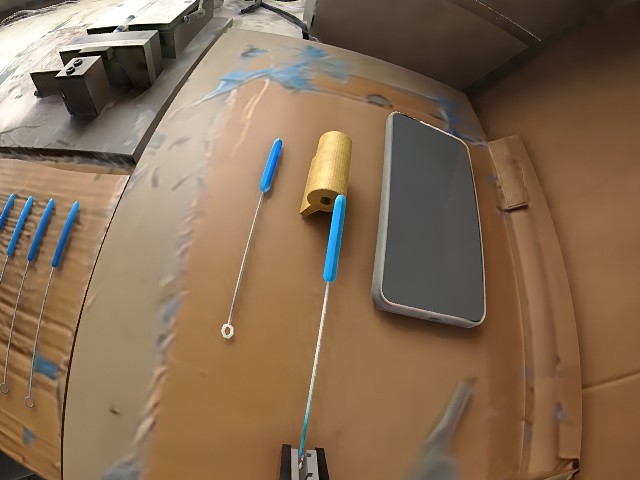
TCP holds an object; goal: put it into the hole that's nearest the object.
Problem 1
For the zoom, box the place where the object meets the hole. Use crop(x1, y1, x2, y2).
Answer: crop(290, 160, 390, 260)
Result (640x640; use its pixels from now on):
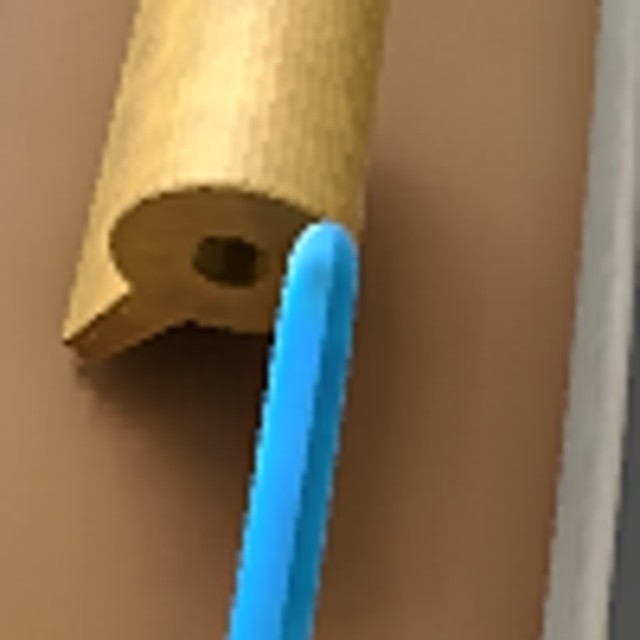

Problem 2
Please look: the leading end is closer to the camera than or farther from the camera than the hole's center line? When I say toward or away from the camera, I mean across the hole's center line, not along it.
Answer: closer
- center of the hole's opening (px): (230, 262)

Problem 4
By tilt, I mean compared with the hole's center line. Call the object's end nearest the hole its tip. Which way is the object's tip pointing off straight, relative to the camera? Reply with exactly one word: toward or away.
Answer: toward

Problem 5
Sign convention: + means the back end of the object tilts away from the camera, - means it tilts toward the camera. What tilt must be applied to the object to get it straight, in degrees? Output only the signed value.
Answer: -5
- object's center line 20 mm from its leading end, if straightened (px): (298, 447)
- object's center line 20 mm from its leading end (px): (296, 457)

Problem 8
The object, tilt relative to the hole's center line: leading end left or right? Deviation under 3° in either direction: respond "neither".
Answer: neither
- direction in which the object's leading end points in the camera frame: [0.16, -0.91, 0.38]
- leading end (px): (329, 230)

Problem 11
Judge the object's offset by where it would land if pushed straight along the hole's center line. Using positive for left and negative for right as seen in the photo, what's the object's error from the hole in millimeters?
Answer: -8 mm
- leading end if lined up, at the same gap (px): (228, 275)
